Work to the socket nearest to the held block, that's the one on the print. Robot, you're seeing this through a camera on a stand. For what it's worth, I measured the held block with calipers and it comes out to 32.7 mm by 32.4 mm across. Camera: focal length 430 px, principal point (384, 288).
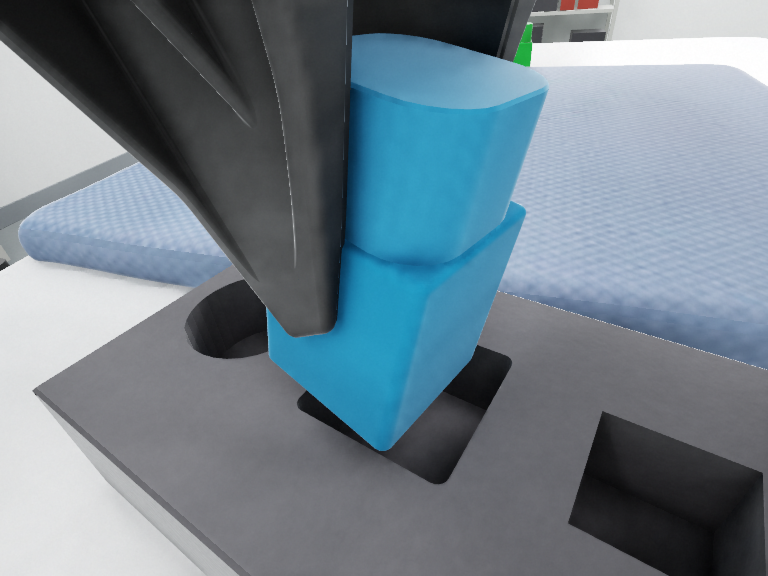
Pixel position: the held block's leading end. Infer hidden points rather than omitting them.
(373, 355)
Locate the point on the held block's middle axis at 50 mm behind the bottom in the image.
(412, 127)
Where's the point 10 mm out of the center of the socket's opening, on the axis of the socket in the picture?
(405, 350)
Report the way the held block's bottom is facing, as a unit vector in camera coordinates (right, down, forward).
[-0.13, 0.74, 0.66]
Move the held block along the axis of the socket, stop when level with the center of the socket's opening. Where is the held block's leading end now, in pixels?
(377, 388)
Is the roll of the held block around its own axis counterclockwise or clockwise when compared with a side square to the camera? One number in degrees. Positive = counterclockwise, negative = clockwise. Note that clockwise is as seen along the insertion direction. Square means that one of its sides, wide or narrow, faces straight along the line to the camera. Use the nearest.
-33
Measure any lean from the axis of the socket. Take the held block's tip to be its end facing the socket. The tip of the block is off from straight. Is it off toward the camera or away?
away
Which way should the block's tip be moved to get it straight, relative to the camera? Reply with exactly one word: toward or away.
toward
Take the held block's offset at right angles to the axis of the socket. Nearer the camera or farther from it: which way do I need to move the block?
Farther from it.
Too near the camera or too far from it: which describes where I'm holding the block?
Too near the camera.
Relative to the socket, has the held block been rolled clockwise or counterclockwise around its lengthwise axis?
clockwise
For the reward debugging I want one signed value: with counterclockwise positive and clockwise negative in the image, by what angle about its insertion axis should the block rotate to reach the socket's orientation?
6°
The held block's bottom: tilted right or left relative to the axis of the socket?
left
